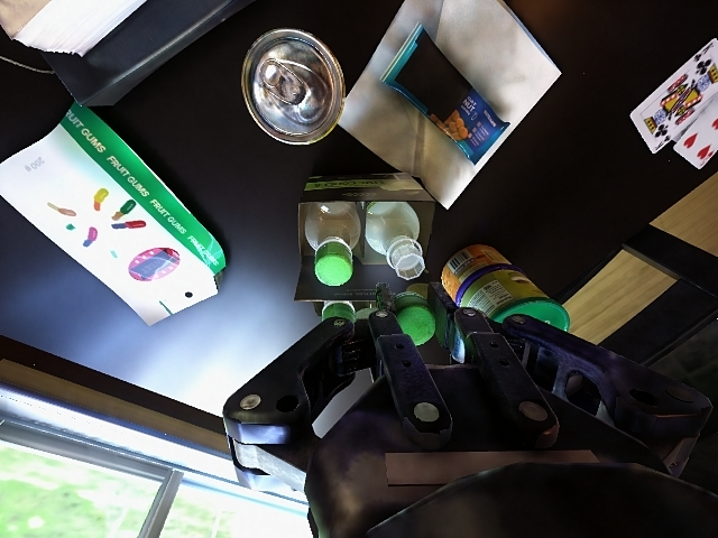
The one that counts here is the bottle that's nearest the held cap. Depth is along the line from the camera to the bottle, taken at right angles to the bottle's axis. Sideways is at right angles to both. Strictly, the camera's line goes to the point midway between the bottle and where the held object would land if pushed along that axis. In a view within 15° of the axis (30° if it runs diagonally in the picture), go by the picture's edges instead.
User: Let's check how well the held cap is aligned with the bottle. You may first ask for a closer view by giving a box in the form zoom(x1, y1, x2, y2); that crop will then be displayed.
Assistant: zoom(330, 230, 450, 350)
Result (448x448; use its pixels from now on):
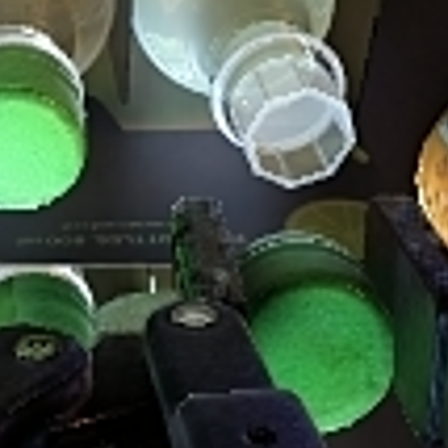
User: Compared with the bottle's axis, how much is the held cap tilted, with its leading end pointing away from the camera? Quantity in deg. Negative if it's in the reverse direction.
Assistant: 17
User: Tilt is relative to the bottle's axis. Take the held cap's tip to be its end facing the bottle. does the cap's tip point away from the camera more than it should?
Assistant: yes
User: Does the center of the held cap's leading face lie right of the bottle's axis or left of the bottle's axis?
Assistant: Left
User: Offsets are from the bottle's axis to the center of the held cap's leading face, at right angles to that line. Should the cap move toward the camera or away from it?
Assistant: toward
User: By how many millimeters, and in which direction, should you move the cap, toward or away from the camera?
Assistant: 5 mm toward the camera
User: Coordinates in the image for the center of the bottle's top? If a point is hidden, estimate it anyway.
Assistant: (299, 138)
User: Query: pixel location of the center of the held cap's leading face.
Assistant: (291, 310)
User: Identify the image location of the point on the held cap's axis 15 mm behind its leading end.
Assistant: (309, 349)
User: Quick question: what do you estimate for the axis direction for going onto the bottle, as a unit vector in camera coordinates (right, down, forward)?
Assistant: [-0.08, -0.49, 0.87]
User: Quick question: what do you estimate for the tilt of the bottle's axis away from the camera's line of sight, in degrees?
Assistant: 33°
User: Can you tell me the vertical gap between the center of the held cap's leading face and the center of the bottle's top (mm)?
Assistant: 37 mm
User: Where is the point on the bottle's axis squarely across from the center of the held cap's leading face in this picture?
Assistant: (355, 255)
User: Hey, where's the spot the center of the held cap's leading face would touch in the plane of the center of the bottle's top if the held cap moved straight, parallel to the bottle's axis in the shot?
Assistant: (246, 187)
